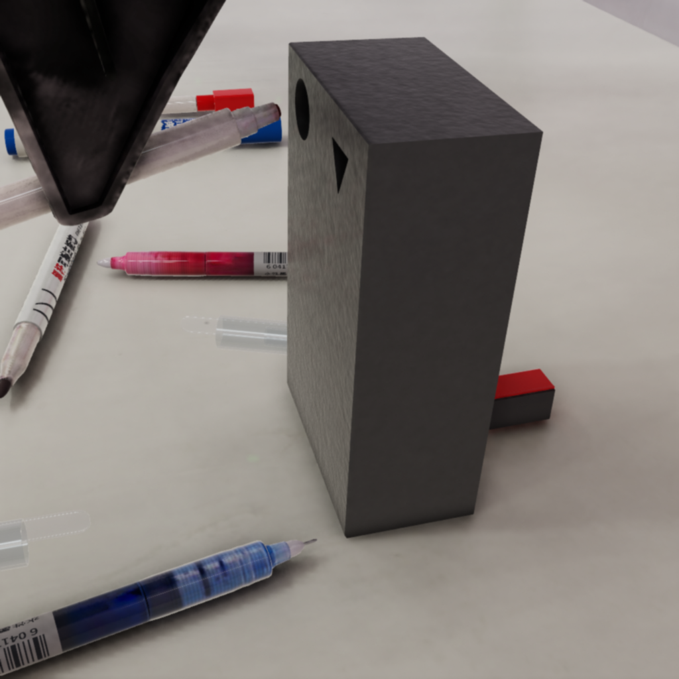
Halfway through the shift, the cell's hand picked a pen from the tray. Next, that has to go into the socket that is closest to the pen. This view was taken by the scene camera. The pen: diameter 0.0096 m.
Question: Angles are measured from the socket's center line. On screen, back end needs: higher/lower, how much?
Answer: Higher, 15°
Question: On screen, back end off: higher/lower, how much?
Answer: Lower, 15°
